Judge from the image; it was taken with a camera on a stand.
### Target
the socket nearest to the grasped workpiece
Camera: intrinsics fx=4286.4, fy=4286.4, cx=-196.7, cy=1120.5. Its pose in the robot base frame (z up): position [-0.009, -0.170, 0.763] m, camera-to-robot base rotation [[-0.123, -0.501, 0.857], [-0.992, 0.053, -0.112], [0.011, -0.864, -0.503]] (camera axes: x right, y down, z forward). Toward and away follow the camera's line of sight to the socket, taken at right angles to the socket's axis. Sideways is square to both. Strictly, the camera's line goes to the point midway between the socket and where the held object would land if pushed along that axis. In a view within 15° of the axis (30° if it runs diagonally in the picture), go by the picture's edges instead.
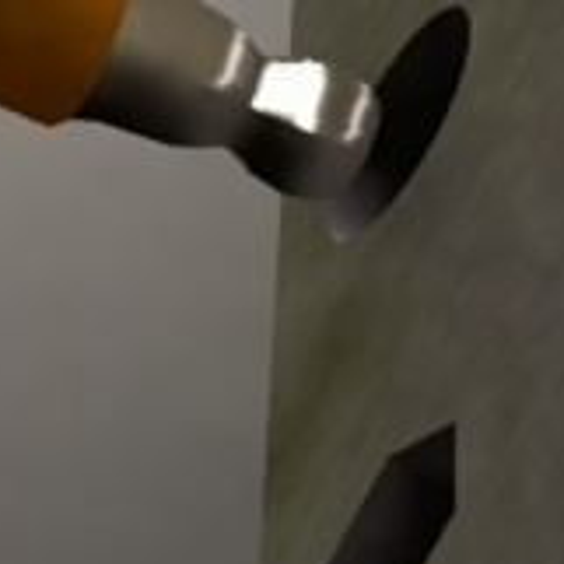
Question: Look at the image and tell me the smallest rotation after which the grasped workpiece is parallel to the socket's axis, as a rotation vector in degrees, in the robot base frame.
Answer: [5, -2, 2]
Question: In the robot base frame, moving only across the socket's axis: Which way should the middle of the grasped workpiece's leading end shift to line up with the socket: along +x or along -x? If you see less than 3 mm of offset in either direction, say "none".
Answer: +x
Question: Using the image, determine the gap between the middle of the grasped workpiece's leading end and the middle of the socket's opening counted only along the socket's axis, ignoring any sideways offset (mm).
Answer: 2.5
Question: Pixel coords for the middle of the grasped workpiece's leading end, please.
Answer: (358, 149)
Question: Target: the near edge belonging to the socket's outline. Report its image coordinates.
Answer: (432, 142)
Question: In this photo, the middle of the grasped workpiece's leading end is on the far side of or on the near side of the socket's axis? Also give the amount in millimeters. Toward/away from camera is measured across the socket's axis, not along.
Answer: 5.0 mm to the near side
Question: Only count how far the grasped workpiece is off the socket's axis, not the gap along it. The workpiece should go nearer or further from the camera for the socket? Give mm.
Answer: Further, 5.0 mm.
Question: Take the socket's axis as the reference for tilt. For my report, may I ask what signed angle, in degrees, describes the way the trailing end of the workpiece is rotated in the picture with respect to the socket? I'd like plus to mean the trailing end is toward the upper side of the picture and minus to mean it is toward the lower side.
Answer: -5°
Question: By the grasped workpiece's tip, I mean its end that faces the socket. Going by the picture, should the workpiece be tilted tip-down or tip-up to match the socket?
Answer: tip-down
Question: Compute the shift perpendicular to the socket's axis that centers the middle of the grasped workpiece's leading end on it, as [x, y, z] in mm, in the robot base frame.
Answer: [5.1, -0.7, 0.6]
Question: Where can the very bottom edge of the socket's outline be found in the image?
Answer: (334, 238)
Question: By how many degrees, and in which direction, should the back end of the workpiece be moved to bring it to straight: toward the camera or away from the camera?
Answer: 4°, toward the camera
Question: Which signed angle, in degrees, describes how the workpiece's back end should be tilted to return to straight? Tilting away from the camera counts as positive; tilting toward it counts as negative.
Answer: -4°
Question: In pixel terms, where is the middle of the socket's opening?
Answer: (397, 123)
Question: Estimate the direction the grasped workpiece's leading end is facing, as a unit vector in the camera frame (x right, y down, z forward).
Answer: [0.92, 0.34, 0.20]
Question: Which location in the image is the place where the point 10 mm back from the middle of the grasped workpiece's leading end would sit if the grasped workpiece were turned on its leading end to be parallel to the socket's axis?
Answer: (135, 29)
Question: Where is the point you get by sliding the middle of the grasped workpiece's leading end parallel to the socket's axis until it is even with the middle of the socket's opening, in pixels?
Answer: (411, 178)
